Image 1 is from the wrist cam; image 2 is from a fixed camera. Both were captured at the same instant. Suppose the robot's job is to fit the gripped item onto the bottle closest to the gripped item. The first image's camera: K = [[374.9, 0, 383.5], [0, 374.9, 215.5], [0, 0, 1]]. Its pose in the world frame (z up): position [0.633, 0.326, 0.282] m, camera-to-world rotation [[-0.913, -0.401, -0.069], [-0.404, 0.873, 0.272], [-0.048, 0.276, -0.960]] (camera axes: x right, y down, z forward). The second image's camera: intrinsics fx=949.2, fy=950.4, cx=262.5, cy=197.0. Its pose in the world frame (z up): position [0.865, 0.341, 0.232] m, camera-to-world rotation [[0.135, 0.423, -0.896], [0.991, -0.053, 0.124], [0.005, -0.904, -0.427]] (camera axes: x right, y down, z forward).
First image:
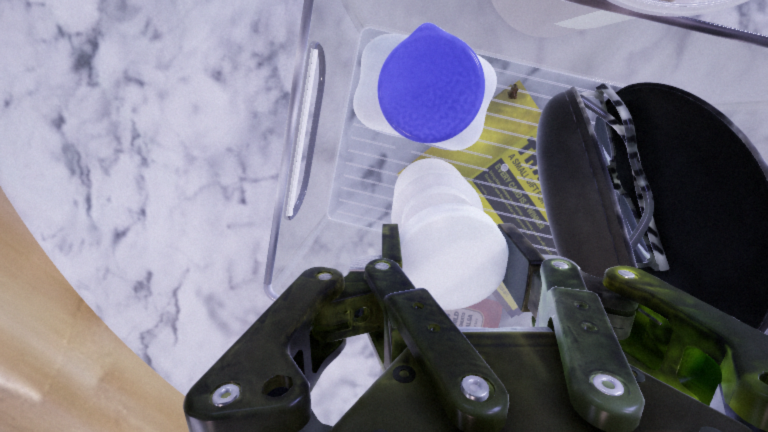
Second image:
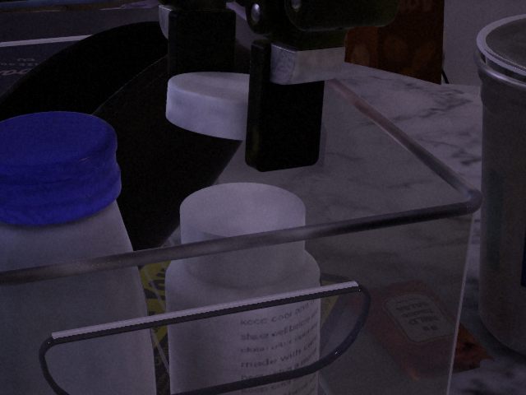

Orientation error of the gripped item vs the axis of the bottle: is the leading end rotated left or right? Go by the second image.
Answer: left
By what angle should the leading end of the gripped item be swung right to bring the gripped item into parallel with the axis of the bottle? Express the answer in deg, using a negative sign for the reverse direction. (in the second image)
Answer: 6
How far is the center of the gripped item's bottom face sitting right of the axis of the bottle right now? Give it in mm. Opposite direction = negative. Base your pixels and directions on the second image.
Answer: -0.4
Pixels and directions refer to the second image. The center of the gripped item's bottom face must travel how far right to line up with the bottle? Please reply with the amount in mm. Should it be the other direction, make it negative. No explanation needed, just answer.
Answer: 0.4
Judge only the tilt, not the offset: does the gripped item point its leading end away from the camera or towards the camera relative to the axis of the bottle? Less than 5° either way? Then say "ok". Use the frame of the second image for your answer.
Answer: towards
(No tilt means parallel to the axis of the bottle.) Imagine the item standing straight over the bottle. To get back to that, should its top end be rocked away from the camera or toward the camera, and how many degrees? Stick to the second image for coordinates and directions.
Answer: Toward the camera, 8 degrees.
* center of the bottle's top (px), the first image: (441,231)
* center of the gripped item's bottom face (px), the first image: (448,251)
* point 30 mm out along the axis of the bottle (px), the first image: (447,252)
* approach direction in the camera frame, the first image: [0.05, -0.28, 0.96]
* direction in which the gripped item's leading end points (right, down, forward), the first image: [-0.02, -0.43, 0.90]
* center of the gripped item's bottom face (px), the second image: (240,122)
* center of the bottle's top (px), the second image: (242,208)
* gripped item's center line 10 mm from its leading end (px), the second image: (244,91)
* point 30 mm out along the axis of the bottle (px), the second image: (242,121)
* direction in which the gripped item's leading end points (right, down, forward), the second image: [-0.11, 0.95, 0.29]
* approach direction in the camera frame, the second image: [0.00, 0.90, 0.43]
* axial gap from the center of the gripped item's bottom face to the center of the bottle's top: 29.6 mm
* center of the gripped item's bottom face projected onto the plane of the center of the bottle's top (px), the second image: (241,208)
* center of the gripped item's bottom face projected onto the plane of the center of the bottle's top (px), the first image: (441,230)
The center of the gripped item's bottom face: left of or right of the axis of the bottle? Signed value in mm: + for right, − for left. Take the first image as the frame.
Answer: 0.2
